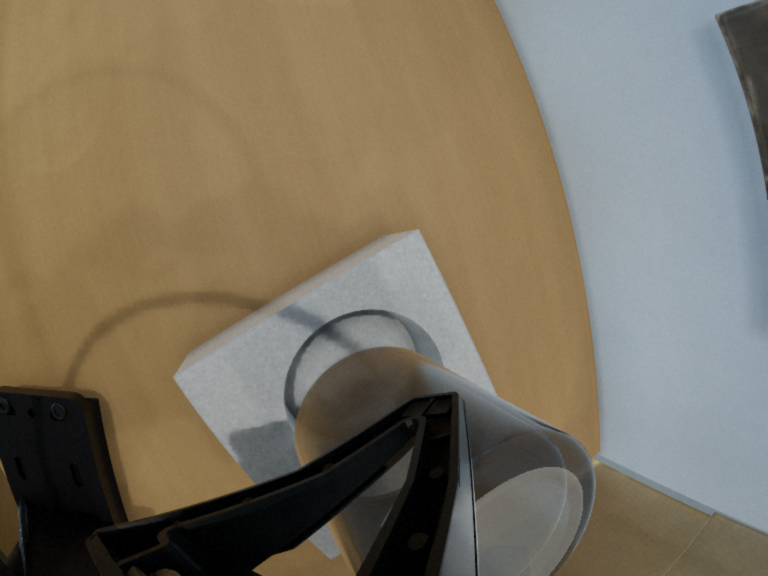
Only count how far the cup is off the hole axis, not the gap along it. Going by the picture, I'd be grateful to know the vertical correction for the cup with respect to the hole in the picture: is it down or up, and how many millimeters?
Up, 10.9 mm
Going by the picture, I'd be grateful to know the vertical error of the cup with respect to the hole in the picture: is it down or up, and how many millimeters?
Down, 10.9 mm
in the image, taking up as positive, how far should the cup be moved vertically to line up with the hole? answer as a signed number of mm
+10.9 mm
